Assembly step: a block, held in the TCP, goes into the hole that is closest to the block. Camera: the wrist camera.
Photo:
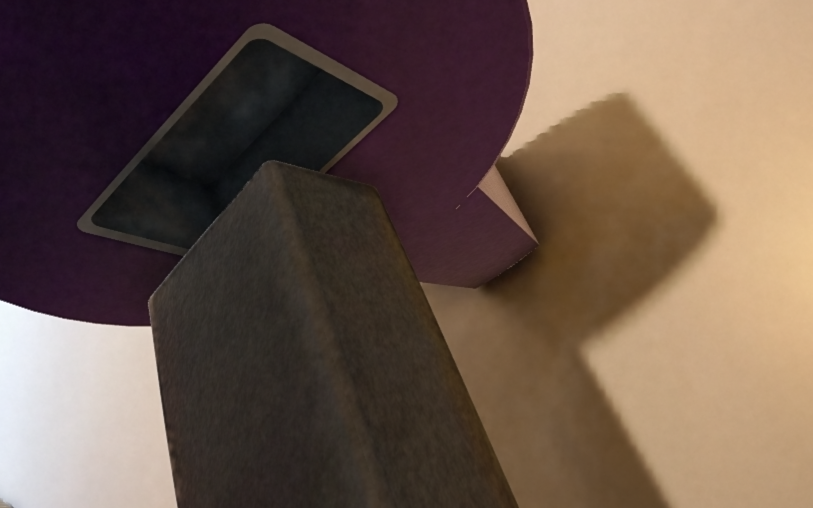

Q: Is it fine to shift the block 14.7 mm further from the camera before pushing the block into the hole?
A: Not yet. That move goes the wrong way. Twist the block 6° clockwise, as seen from its tail end. Move the block 14.7 mm nearer to the camera. Then guide it straight in.
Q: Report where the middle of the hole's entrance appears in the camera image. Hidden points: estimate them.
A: (235, 165)
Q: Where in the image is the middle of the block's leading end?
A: (256, 241)
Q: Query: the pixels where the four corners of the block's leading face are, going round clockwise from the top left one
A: (261, 149), (375, 181), (253, 309), (144, 297)
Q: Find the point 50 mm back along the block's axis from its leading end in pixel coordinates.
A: (322, 478)
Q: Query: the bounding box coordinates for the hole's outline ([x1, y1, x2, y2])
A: [86, 29, 388, 259]
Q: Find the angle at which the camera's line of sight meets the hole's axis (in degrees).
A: 49°
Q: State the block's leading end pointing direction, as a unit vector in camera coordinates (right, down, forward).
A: [-0.29, -0.76, 0.58]
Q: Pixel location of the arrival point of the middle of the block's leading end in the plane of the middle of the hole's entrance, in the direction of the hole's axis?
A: (248, 207)
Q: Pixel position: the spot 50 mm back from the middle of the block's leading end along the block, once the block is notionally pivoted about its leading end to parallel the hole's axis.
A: (316, 480)
